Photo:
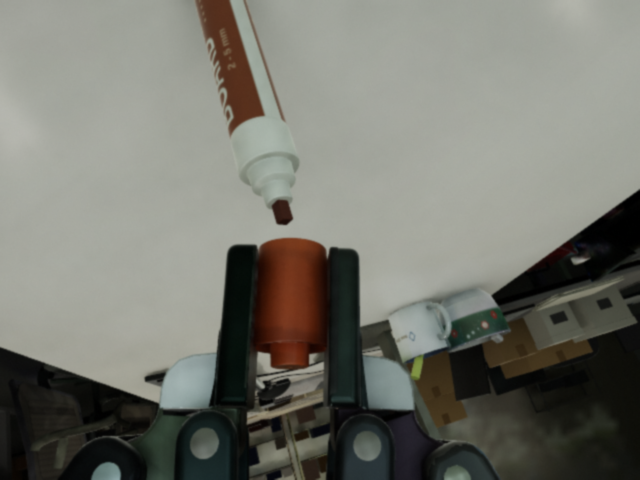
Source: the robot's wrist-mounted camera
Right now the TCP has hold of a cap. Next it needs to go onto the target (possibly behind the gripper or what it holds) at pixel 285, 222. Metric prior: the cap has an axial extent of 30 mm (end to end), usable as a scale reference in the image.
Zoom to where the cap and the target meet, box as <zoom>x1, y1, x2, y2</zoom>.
<zoom>190, 210, 360, 380</zoom>
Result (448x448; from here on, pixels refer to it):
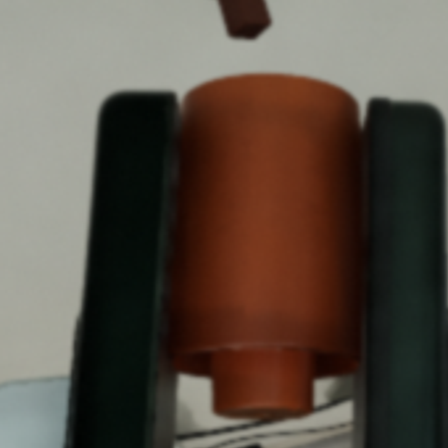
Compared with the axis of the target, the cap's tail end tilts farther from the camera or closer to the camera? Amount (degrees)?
closer, 1°
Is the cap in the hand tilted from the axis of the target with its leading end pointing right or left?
right
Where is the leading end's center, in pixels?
x=270, y=106
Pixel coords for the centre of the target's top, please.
x=250, y=31
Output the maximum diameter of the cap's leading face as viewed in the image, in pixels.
181 px
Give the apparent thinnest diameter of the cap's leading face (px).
66 px
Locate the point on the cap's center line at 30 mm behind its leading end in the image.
x=262, y=412
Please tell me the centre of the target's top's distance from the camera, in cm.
12.5 cm
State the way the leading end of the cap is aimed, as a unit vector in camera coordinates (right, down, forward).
[0.00, -0.92, 0.39]
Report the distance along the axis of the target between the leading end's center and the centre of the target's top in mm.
8.5 mm
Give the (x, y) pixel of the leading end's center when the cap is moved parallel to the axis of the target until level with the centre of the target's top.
x=249, y=33
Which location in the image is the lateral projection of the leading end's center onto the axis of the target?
x=272, y=105
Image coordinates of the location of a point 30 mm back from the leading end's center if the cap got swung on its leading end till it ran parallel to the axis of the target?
x=355, y=399
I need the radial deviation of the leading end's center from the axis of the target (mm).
0.4 mm
